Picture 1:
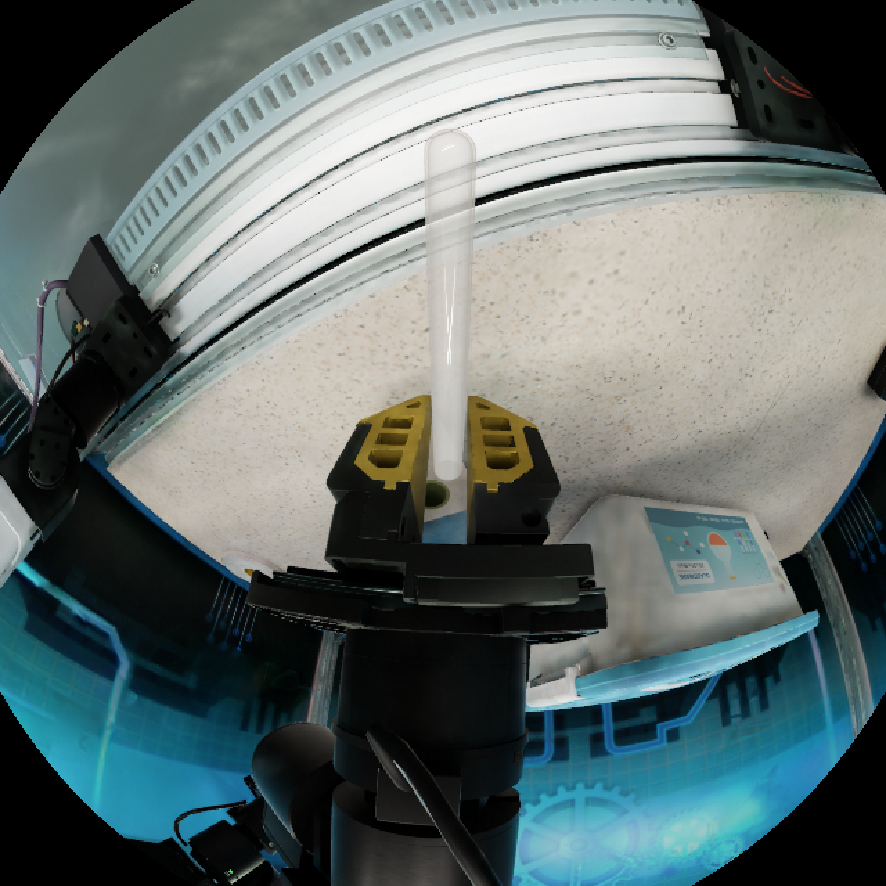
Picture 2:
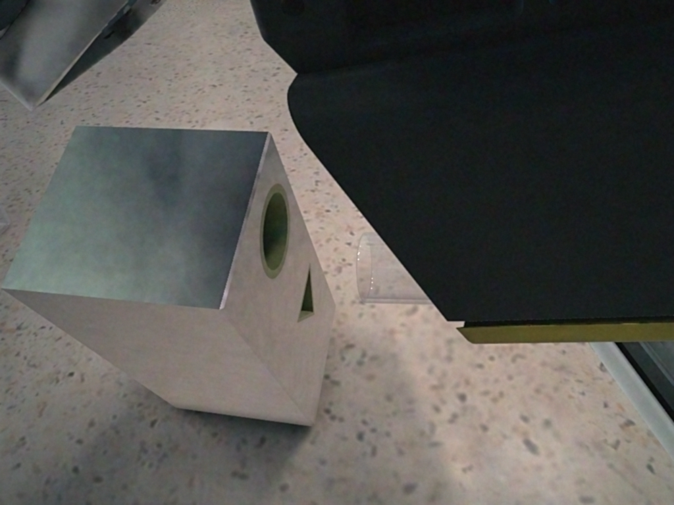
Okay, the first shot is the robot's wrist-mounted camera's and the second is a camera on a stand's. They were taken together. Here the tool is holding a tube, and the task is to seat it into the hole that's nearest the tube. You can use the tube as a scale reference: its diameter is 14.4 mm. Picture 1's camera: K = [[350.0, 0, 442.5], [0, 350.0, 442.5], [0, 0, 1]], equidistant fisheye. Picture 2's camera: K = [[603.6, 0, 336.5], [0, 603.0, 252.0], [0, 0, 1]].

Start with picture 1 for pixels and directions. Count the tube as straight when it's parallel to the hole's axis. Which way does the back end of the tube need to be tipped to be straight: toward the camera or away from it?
The back end needs to be tipped away from the camera.
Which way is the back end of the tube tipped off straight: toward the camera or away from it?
The back end is tipped toward the camera.
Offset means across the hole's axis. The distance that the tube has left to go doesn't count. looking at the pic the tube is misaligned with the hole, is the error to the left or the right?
to the right
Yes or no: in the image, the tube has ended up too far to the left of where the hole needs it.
No
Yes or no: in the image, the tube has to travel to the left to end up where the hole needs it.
Yes
